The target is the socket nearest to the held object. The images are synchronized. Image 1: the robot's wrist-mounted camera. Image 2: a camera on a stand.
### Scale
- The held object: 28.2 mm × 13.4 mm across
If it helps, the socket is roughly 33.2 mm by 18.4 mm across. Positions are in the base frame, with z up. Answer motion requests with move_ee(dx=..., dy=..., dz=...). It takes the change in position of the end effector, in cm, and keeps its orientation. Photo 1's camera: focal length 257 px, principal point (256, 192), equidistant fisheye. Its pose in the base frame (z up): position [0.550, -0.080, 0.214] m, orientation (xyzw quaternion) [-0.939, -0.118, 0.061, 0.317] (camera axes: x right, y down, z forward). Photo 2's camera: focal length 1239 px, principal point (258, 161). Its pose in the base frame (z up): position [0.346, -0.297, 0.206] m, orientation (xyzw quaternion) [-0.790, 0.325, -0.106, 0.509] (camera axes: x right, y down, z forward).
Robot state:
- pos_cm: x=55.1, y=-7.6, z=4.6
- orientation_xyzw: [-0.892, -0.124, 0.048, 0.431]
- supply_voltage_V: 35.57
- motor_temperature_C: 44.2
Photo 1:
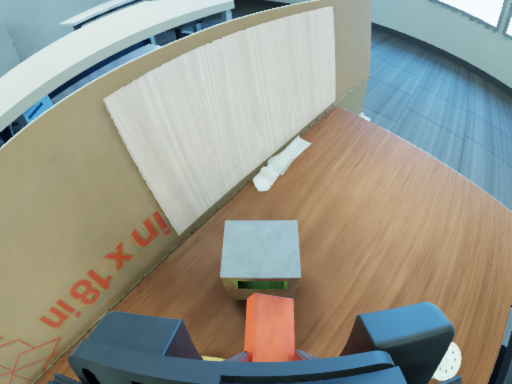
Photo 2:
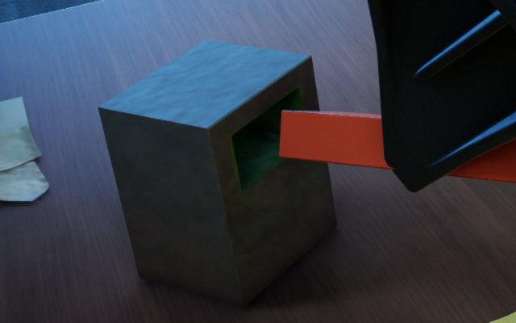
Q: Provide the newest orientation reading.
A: [-0.892, -0.124, 0.048, 0.431]
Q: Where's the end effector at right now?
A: x=55.1, y=-7.6, z=4.6
